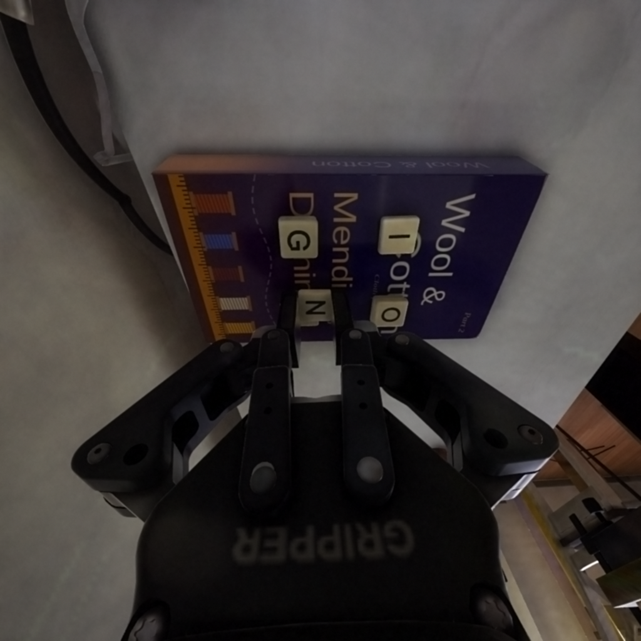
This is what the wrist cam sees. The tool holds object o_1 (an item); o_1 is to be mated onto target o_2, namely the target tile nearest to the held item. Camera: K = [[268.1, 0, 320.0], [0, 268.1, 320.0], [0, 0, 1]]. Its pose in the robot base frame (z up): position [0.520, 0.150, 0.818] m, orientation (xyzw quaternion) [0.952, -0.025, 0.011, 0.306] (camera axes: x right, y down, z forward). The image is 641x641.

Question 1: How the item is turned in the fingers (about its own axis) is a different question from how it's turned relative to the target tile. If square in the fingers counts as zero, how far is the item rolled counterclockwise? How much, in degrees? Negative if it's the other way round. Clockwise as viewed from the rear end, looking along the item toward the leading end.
-2.6
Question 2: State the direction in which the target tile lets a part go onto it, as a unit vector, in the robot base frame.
[0.00, 0.00, -1.00]
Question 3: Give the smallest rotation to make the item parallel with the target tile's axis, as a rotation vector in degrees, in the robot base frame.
[1, 0, 0]
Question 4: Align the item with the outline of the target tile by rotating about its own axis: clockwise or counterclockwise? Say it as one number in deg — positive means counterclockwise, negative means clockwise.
1.5
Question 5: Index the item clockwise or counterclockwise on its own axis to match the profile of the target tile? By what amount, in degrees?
counterclockwise, 1.5 degrees
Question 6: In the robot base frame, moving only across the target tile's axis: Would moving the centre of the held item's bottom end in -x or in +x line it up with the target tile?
-x
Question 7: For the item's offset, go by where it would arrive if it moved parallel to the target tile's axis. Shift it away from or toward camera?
Away
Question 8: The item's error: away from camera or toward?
Toward the camera.
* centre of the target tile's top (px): (303, 314)
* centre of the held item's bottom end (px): (315, 303)
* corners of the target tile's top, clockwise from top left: (286, 301), (318, 300), (319, 326), (288, 327)
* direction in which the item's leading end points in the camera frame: [-0.04, -0.57, 0.82]
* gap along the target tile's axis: 6.7 mm
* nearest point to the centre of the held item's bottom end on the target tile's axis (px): (303, 320)
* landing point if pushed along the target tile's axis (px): (315, 298)
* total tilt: 1.0 degrees
